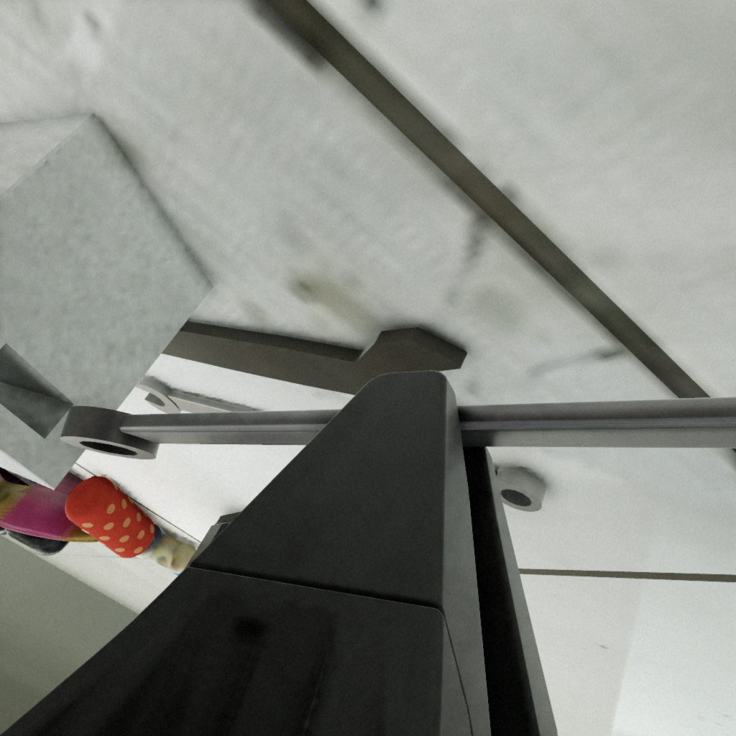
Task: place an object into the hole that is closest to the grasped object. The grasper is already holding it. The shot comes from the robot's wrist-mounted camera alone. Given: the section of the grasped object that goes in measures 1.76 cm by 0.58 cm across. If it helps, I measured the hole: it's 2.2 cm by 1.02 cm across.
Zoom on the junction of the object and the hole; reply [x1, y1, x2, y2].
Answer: [0, 190, 440, 630]
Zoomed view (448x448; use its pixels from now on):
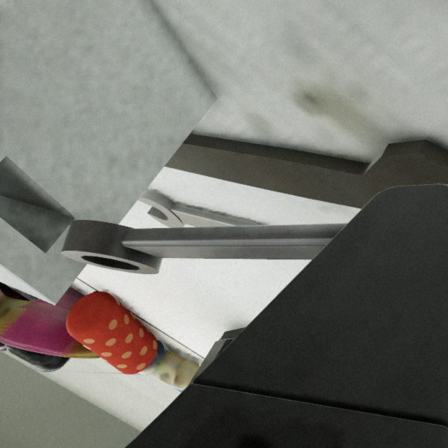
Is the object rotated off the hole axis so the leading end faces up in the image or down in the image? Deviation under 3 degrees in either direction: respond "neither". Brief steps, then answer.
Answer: Leading end at (87, 248)
50 mm back along its center line: (280, 247)
If it were straight, that would be at (280, 312)
The difference has a component of 62.1 px up in the image
At about 6.47 px/mm, that's 62.1 / 6.47 = 9.6 mm
Its rear end leans asin(9.6 / 50) = 11° that way, so its leading end points down in the image
=> Down
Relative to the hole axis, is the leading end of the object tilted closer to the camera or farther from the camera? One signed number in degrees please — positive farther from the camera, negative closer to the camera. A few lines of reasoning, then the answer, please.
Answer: If it were straight, the object would be seen about 37° from end-on
It's seen about 33° from end-on
Its rear end leans 37 - 33 = 4° closer to the camera, so its leading end points farther from the camera
=> 4
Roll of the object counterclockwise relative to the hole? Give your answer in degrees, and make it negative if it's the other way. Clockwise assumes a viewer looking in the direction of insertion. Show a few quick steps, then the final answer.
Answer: Across its leading end, its midline runs from (82, 262) to (91, 234)
Matched to the hole, that would run from (78, 260) to (95, 236)
So it's rolled about 19° counterclockwise
=> 19
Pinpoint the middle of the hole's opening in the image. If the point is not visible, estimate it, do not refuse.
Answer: (26, 206)
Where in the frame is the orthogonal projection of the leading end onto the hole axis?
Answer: (91, 225)
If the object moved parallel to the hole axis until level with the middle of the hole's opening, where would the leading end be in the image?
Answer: (23, 227)
